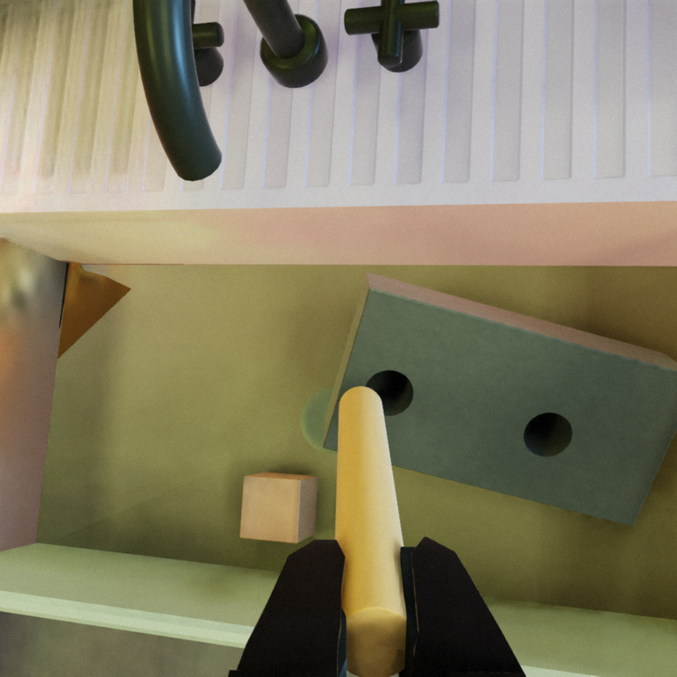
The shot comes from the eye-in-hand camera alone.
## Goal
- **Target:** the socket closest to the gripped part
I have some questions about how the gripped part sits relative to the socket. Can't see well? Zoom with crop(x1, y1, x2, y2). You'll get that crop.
crop(280, 320, 460, 500)
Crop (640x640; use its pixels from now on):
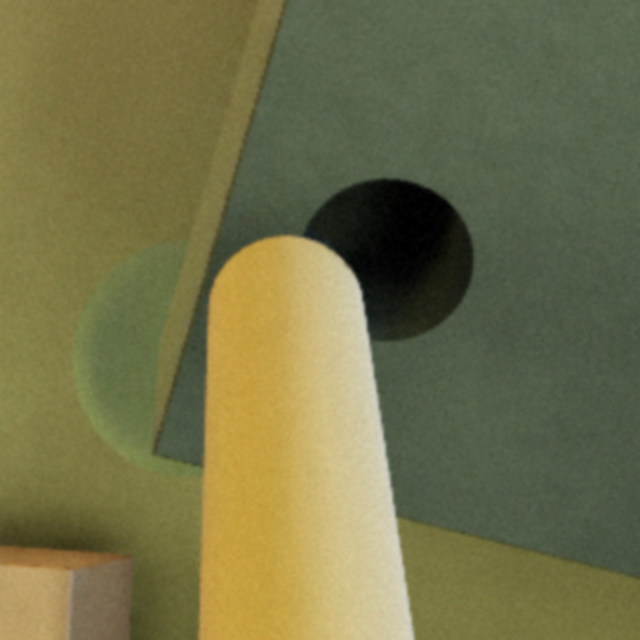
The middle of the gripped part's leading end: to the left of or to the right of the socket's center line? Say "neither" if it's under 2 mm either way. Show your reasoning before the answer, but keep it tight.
Leading end at [285, 307], socket at [386, 260]
Gap along the axis ≈ 18.2 mm
Pushed straight in, it lands at [281, 242]
Its miss has a component of 101.4 px left
Scale that way ≈ 9.55 px/mm
Offset = 101.4 / 9.55 = 10.6 mm
Final answer: left
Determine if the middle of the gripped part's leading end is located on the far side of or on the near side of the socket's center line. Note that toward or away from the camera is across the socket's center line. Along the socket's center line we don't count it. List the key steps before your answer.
Leading end at [285, 307], socket at [386, 260]
Gap along the axis ≈ 18.2 mm
Pushed straight in, it lands at [281, 242]
Its miss has a component of 30.7 px to the near side
Scale that way ≈ 8.95 px/mm
Offset = 30.7 / 8.95 = 3.4 mm
Final answer: near side
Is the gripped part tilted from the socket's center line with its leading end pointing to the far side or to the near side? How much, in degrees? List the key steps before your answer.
Leading end at [285, 307]
50 mm back along its center line: [306, 540]
If it were straight, that would be at [300, 552]
The difference has a component of 11.0 px to the near side
At about 11.79 px/mm, that's 11.0 / 11.79 = 0.9 mm
Its rear end leans asin(0.9 / 50) = 1° that way, so its leading end points to the far side
Final answer: 1° to the far side
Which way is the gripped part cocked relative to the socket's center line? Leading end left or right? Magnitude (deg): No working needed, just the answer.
1° left
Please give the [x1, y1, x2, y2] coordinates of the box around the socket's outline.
[298, 179, 473, 341]
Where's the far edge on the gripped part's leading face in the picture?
[294, 378]
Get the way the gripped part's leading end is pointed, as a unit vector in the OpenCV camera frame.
[0.00, -0.26, 0.97]
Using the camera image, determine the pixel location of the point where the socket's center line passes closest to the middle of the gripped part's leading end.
[398, 327]
